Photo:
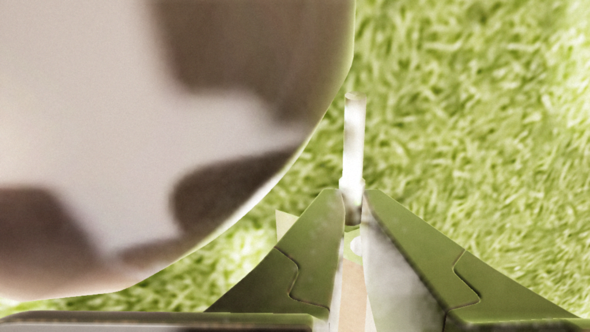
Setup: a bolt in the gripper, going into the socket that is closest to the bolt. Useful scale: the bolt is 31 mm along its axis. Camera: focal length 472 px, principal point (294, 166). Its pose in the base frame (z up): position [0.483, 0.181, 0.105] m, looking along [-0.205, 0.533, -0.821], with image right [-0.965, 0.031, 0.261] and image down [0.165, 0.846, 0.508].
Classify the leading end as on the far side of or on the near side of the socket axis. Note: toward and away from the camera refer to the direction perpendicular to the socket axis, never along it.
Near side
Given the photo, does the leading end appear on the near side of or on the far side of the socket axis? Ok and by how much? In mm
3.6 mm to the near side
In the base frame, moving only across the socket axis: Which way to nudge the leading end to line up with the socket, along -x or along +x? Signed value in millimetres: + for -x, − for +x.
5.5
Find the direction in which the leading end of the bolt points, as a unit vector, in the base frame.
[0.00, 1.00, 0.00]
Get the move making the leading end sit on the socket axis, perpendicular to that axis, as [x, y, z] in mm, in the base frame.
[-5.5, 0.0, -1.5]
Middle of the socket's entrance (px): (367, 246)
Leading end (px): (350, 217)
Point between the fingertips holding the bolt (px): (346, 210)
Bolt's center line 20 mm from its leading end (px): (353, 143)
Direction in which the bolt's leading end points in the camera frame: [0.03, 0.84, 0.54]
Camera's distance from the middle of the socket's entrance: 12.2 cm
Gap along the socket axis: 11.5 mm
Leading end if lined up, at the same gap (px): (369, 209)
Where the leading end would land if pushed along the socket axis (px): (349, 254)
